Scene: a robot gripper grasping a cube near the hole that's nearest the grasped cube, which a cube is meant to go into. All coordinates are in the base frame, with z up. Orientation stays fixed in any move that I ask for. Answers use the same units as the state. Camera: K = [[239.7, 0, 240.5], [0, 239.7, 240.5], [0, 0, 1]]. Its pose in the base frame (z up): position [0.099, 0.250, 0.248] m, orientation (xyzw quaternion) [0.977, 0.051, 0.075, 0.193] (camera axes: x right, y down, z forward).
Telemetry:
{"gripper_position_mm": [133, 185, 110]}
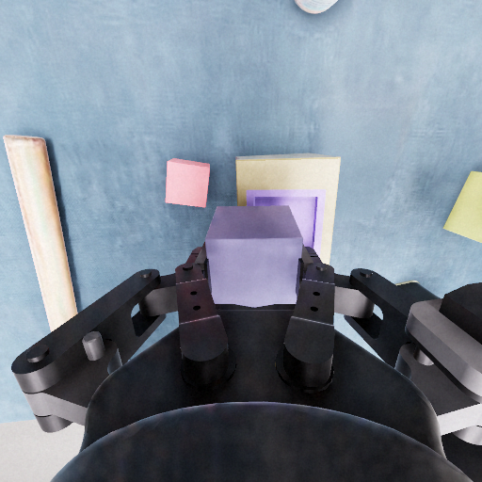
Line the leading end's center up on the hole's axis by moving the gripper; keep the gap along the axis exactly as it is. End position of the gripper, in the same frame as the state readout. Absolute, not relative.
[154, 188, 116]
